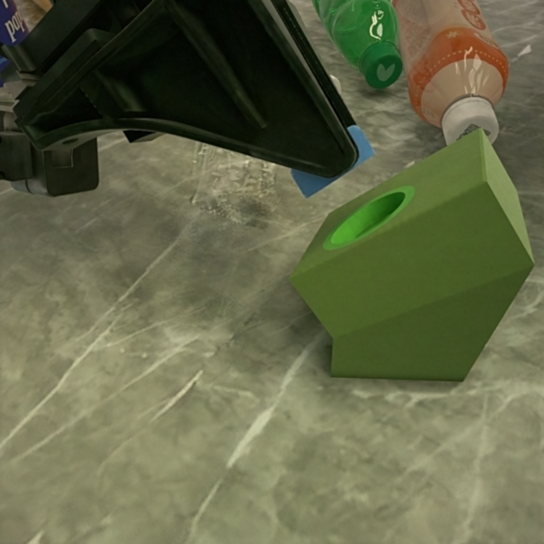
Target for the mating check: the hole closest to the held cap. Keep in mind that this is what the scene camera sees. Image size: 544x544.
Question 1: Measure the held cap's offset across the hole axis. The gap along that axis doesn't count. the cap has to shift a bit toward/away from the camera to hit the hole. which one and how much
toward, 7.7 mm
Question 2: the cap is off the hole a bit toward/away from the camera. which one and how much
away, 7.7 mm
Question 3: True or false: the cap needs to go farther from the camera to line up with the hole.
False
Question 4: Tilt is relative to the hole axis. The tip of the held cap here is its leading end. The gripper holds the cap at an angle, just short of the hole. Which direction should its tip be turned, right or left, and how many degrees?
Right, 1.7 degrees
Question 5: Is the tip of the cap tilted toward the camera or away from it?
toward
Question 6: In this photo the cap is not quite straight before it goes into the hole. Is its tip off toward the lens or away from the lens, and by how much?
Toward the lens, 7.4°
